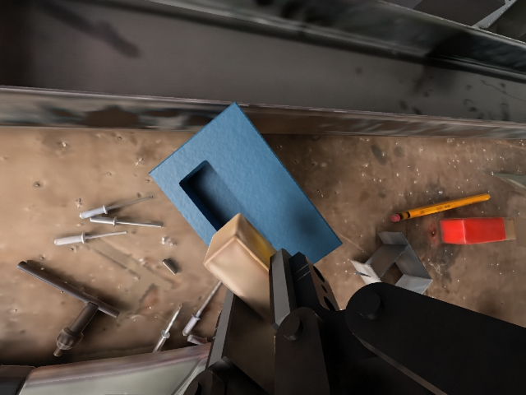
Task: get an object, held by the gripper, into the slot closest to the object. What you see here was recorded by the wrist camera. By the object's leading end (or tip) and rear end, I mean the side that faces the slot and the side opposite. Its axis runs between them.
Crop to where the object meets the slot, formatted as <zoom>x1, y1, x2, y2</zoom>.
<zoom>130, 85, 440, 395</zoom>
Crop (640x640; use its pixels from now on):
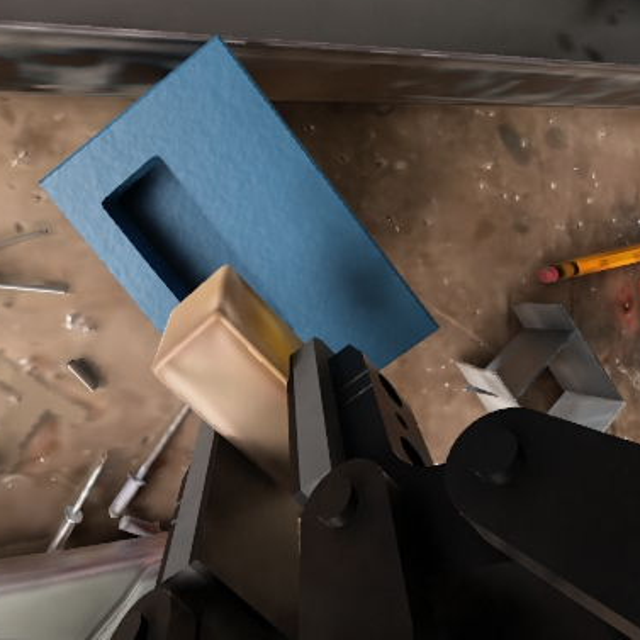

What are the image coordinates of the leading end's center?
[289, 378]

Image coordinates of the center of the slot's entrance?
[200, 269]

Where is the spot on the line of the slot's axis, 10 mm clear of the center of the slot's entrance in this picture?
[193, 278]

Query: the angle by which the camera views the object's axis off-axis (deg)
35

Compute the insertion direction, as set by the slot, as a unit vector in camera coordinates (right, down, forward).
[0.04, -0.13, 0.99]

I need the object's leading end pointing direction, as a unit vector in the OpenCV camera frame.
[-0.02, -0.34, 0.94]

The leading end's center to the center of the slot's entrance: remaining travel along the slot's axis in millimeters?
28 mm

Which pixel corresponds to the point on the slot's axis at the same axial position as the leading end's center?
[177, 296]

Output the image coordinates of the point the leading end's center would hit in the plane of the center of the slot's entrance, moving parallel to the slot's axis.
[290, 336]

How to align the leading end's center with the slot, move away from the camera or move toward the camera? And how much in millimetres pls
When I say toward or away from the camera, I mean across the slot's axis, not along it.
9 mm toward

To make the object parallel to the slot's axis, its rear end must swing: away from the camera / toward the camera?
toward

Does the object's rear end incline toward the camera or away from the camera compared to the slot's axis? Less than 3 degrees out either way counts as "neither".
away

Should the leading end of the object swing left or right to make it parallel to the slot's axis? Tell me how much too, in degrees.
7 degrees right

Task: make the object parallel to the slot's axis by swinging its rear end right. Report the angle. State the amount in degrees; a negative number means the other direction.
-7

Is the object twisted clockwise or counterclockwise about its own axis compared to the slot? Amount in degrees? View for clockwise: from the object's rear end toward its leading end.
2 degrees counterclockwise
